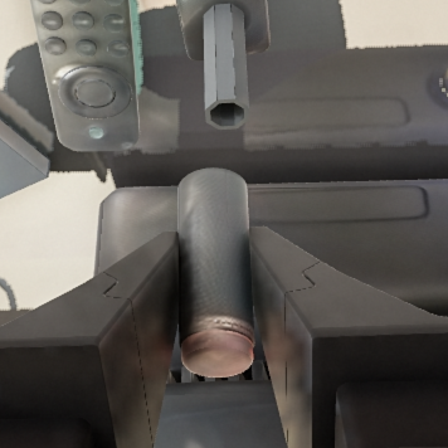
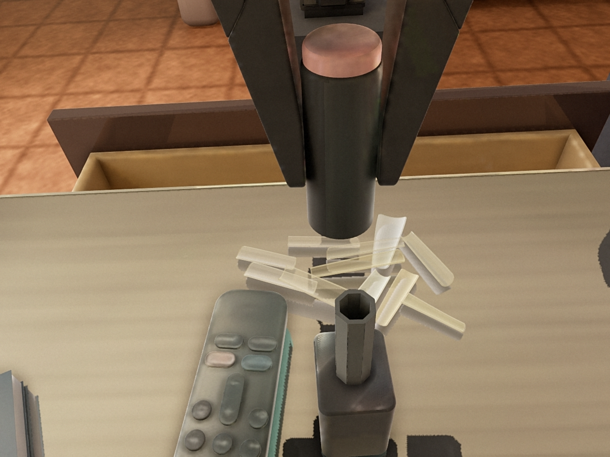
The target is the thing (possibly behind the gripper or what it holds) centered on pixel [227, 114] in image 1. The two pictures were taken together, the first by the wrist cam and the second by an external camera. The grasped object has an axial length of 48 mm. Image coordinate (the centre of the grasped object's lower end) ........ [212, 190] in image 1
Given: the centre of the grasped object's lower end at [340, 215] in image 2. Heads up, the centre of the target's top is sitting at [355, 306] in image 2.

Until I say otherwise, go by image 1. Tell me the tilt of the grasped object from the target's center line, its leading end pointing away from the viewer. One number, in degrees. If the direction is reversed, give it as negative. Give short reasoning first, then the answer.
If it were straight, the grasped object would be seen about 52° from end-on
It's seen about 51° from end-on
Its tail end leans 52 - 51 = 1° toward the viewer, so its leading end points away from the viewer
Answer: 1
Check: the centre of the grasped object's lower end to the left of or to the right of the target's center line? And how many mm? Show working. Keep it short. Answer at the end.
Leading end at [212, 190], target at [227, 114]
Gap along the axis ≈ 31.6 mm
Pushed straight on, it lands at [210, 97]
Its miss has a component of 16.4 px to the left
Scale that way ≈ 3.67 px/mm
Offset = 16.4 / 3.67 = 4.5 mm
Answer: left, 4.5 mm
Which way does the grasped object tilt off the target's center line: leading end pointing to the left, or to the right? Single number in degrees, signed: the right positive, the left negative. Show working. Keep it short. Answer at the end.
Leading end at [212, 190]
30 mm back along its center line: [215, 294]
If it were straight, that would be at [214, 295]
The difference has a component of 0.9 px to the right
At about 4.45 px/mm, that's 0.9 / 4.45 = 0.2 mm
Its tail end leans asin(0.2 / 30) = 0° that way
Answer: 0
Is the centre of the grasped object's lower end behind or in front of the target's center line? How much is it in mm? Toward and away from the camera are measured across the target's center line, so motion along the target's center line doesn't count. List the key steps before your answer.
Image 1: leading end at [212, 190], target at [227, 114]
Image 2: leading end at [340, 215], target at [355, 306]
Let g be the gap along the axis, d the offset away from image 1's camera, and s the offset to the right in image 1
s ≈ -4.5 mm
In image 1 it looks 18.3 mm out along the axis: 0.73 g + 0.68 d + 0.01 s = 18.3
In image 2 it looks 23.2 mm out along the axis: 0.56 g - 0.83 d + 0.04 s = 23.2
Solving: g = 31.5 mm, d = -6.9 mm
Answer: in front, 6.9 mm
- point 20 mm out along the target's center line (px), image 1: [229, 170]
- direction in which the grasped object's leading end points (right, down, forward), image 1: [0.04, -0.81, 0.59]
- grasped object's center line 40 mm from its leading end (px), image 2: [341, 73]
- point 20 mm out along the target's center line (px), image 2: [357, 264]
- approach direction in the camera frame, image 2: [0.05, 0.68, 0.73]
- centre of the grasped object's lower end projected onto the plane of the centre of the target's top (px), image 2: [340, 287]
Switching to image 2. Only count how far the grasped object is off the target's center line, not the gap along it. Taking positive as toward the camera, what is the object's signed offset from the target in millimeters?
-6.8 mm
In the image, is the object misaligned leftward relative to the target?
Yes
